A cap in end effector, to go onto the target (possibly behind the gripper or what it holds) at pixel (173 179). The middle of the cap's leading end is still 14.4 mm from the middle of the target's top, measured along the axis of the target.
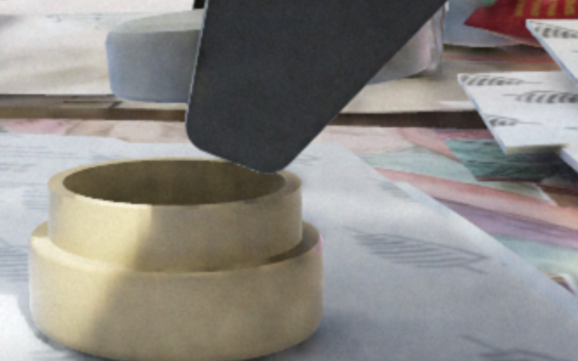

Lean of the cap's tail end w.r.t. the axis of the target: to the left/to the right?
Left

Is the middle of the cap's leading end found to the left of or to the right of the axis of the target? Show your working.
Lower end at x=267, y=77, target at x=173, y=179
Gap along the axis ≈ 14.4 mm
Pushed straight on, it lands at x=268, y=190
Its miss has a component of 94.5 px to the right
Scale that way ≈ 7.77 px/mm
Offset = 94.5 / 7.77 = 12.2 mm
Answer: Right

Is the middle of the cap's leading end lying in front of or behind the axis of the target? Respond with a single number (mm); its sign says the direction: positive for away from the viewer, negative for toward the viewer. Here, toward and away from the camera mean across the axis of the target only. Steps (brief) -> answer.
Lower end at x=267, y=77, target at x=173, y=179
Gap along the axis ≈ 14.4 mm
Pushed straight on, it lands at x=268, y=190
Its miss has a component of 10.1 px toward the viewer
Scale that way ≈ 1.63 px/mm
Offset = 10.1 / 1.63 = 6.2 mm
Answer: -6.2
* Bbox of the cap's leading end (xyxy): [111, 56, 430, 103]
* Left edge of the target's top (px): x=47, y=179
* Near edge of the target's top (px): x=167, y=209
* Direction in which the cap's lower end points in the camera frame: [0.11, 0.99, 0.05]
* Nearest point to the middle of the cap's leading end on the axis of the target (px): x=171, y=73
